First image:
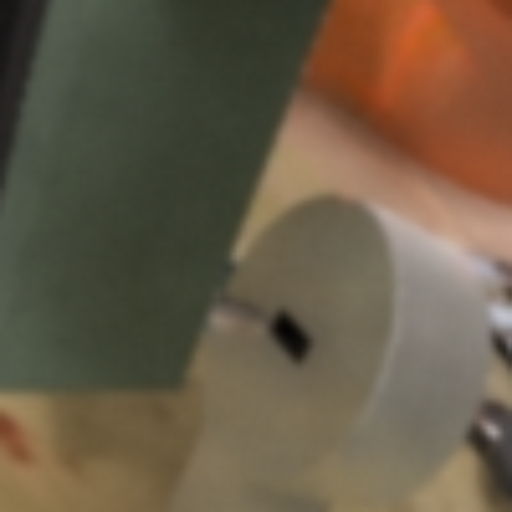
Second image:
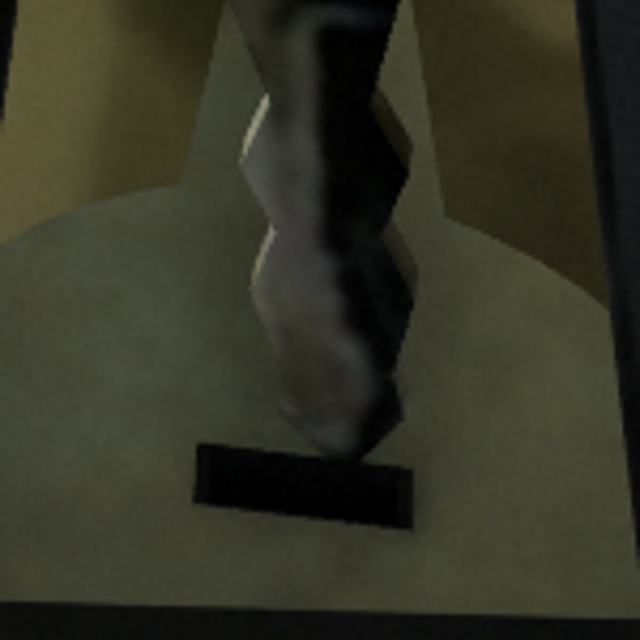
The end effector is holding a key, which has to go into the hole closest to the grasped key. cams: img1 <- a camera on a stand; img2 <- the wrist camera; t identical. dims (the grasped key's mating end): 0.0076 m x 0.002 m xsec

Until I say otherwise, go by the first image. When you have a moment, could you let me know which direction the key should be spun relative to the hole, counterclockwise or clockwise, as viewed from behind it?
Counterclockwise
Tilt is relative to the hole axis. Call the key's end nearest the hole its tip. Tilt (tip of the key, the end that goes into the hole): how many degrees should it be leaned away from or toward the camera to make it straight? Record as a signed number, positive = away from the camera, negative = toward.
-10.9°
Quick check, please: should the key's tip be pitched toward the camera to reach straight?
Yes
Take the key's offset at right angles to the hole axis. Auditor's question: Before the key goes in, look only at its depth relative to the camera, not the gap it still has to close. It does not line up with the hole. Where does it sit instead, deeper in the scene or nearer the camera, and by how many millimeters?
Deeper in the scene, 1 mm
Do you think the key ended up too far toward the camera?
No
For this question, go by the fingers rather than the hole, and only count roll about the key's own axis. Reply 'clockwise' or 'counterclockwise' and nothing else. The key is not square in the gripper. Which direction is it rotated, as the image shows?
clockwise
